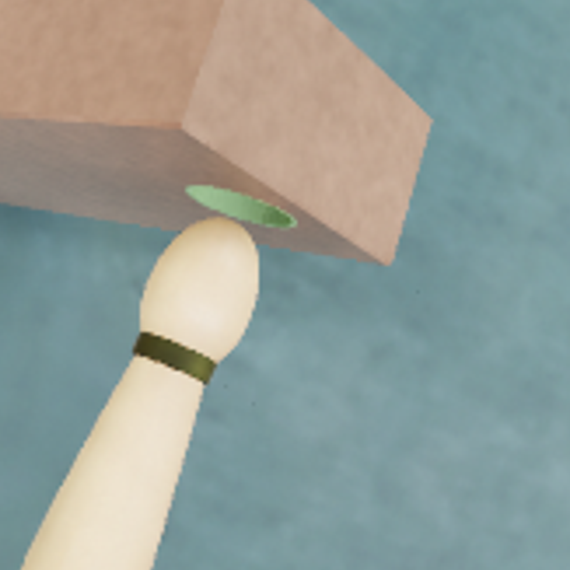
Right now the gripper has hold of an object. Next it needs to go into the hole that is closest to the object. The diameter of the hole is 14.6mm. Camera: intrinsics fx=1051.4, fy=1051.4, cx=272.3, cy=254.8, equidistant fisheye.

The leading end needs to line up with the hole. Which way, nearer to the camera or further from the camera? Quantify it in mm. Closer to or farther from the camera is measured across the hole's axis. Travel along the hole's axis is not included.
Unclear from this view: probably between 4.0 mm further and 14.0 mm further. I'd look again from closer, or from another side.

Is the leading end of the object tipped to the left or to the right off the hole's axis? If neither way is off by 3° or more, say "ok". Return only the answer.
right

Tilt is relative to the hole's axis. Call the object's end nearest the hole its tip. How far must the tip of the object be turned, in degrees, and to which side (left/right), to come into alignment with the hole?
5 degrees, left
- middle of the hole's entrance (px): (241, 207)
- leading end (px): (231, 222)
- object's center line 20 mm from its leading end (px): (172, 363)
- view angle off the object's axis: 77°
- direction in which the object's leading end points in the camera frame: [0.37, -0.90, 0.21]
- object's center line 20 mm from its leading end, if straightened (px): (185, 368)
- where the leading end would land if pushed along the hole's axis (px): (239, 197)
